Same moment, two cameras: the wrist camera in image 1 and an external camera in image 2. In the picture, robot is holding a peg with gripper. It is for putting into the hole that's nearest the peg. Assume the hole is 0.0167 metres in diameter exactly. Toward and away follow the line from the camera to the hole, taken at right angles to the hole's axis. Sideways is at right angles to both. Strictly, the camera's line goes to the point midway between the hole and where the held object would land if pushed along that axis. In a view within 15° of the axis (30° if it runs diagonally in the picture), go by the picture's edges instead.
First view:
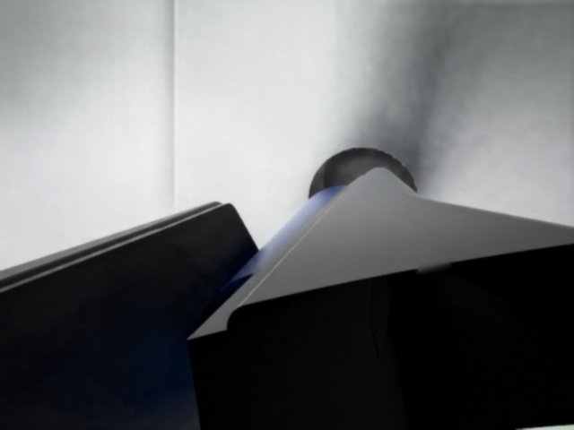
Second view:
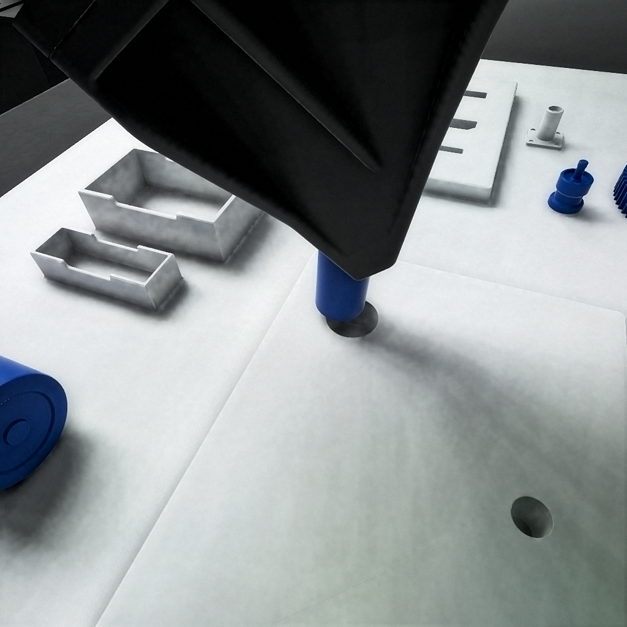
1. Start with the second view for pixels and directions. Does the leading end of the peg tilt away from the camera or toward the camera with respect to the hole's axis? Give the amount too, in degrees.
away, 3°
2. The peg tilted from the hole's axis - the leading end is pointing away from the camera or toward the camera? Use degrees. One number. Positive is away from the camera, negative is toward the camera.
3
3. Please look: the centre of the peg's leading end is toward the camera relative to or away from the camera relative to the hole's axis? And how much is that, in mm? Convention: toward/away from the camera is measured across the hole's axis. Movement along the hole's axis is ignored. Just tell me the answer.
away, 3.3 mm
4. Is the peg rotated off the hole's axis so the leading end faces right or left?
left
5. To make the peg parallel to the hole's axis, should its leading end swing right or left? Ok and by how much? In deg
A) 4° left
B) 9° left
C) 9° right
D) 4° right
D
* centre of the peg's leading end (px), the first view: (345, 236)
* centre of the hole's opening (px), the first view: (362, 201)
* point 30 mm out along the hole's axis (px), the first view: (333, 268)
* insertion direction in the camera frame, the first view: [0.21, -0.27, 0.94]
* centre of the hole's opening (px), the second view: (352, 316)
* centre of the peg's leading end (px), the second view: (339, 302)
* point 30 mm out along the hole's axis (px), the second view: (355, 245)
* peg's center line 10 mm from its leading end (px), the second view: (342, 281)
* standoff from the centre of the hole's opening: 3.3 mm
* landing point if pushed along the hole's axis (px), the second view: (339, 308)
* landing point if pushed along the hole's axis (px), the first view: (348, 230)
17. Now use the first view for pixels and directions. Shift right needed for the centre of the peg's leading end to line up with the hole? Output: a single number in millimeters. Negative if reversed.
0.2
